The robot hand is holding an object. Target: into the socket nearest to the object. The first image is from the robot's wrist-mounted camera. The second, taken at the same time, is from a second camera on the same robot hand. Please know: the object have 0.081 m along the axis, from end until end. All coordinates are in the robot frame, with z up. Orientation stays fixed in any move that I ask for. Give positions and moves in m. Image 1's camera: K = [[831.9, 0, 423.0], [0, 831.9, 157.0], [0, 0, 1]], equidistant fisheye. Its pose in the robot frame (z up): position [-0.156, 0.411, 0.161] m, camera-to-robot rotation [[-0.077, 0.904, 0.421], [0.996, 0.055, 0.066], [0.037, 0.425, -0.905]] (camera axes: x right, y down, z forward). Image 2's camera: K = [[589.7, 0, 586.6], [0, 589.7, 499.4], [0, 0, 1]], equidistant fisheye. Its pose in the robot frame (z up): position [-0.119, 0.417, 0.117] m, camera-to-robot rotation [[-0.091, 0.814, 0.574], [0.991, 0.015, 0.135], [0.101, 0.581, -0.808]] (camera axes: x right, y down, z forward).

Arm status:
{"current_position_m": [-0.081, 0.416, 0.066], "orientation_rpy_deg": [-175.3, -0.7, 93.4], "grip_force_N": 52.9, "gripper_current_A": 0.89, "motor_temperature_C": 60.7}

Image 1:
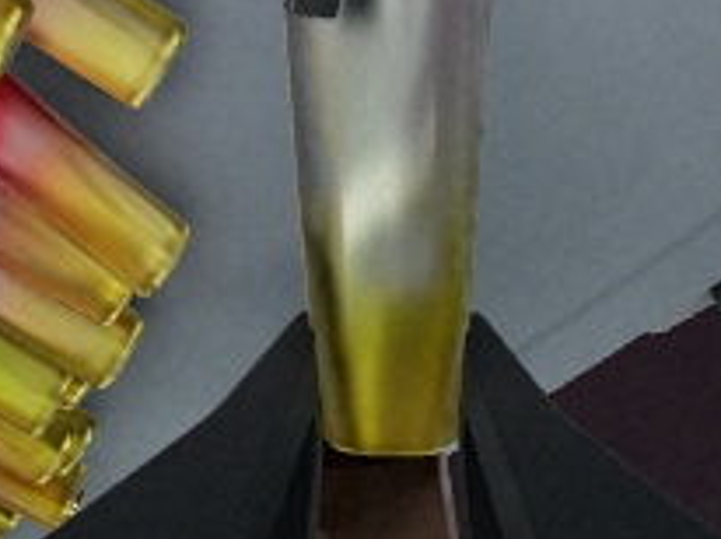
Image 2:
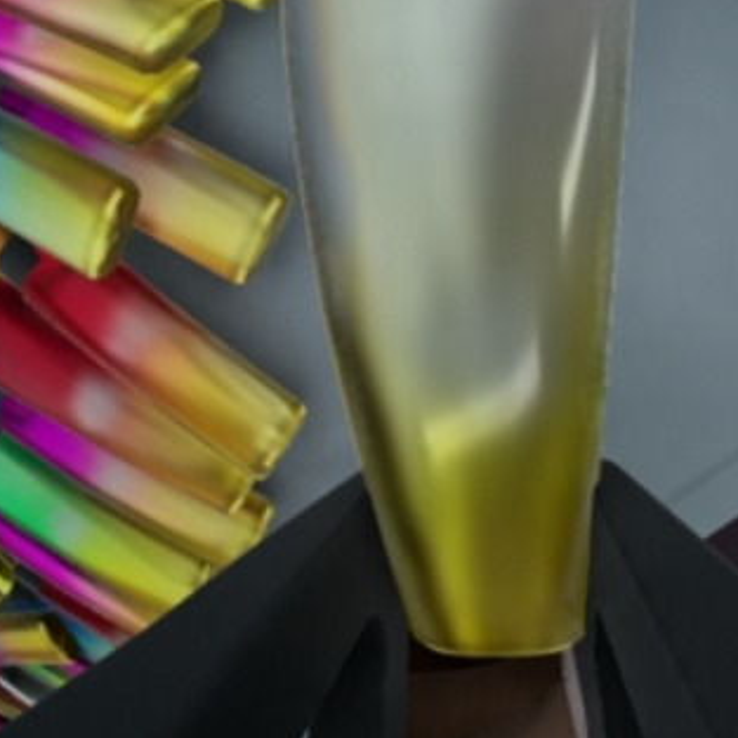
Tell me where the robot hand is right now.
[-0.081, 0.416, 0.066]
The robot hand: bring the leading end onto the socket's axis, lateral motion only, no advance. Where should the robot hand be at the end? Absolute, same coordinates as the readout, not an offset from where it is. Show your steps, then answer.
Now at [-0.081, 0.416, 0.066]
Move by [0.002, -0.009, -0.003]
x: -0.081 + 0.002 = -0.079
y: 0.416 - 0.009 = 0.407
z: 0.066 - 0.003 = 0.063
Answer: [-0.079, 0.407, 0.063]
